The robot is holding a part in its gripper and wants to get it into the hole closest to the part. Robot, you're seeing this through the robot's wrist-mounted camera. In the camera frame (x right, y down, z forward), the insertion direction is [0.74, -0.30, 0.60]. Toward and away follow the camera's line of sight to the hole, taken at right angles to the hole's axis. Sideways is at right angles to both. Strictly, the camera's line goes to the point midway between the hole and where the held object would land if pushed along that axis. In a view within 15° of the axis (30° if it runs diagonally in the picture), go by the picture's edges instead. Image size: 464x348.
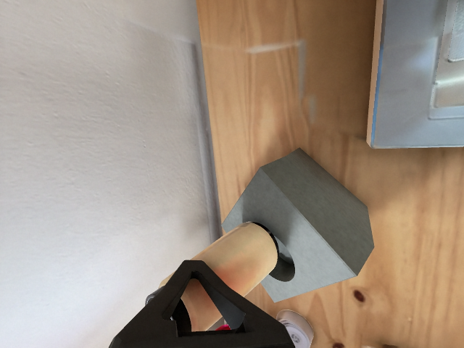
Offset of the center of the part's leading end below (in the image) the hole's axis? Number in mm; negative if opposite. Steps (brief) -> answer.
Leading end at [256, 245], hole at [270, 255]
Gap along the axis ≈ 9.2 mm
Pushed straight in, it lands at [261, 241]
Its miss has a component of 17.2 px toward the top of the picture
Scale that way ≈ 1.0 px/mm
Offset = 17.2 / 1.0 = 17.2 mm
Answer: -17.2
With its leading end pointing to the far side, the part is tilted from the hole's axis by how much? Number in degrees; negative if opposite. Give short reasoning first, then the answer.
If it were straight, the part would be seen about 57° from end-on
It's seen about 41° from end-on
Its rear end leans 57 - 41 = 16° to the near side, so its leading end points to the far side
Answer: 16
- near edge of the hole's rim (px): [284, 245]
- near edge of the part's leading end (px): [271, 232]
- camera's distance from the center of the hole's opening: 23.3 cm
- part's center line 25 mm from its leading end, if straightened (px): [239, 258]
